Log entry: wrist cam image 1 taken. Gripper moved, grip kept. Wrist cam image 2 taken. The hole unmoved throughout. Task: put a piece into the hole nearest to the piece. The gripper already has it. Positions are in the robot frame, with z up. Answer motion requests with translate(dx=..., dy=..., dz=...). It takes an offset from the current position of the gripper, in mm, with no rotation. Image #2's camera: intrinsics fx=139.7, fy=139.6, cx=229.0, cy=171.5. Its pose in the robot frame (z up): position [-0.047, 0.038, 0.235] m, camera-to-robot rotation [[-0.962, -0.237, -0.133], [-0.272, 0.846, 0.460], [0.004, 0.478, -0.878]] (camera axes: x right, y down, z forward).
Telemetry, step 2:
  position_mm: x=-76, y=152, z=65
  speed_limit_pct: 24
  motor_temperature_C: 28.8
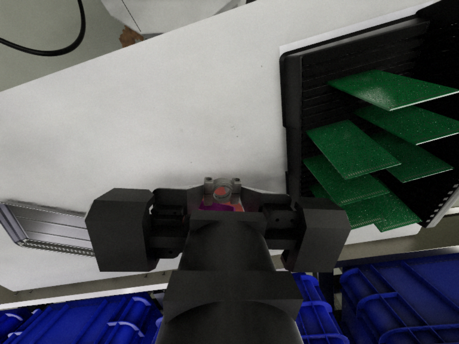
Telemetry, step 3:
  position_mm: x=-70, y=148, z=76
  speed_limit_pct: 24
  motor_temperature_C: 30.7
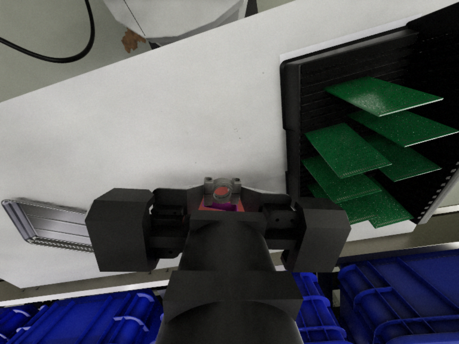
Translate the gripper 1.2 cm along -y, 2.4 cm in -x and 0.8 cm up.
translate(dx=-24, dy=-12, dz=8)
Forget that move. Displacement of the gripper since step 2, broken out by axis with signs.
x=6, y=-4, z=11
